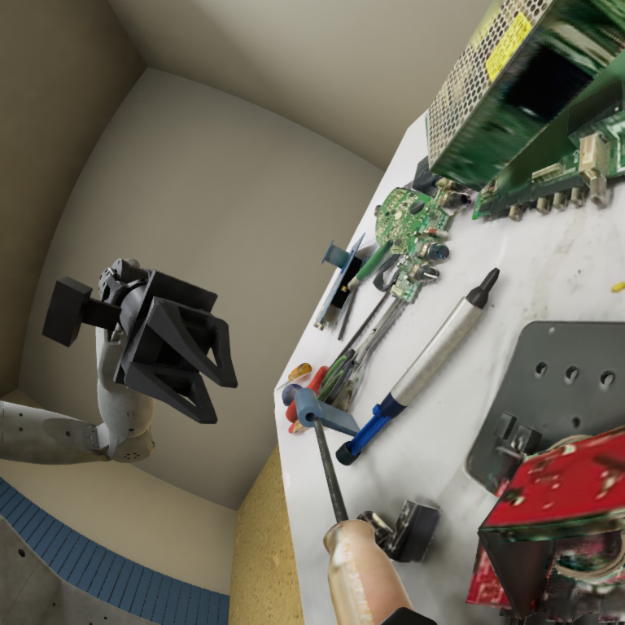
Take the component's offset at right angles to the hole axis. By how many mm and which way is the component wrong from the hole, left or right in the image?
4.1 mm right

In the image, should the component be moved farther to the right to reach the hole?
No

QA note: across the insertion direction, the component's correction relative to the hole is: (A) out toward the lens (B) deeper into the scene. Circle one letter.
A

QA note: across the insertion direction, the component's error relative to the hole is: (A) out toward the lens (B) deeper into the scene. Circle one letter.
B
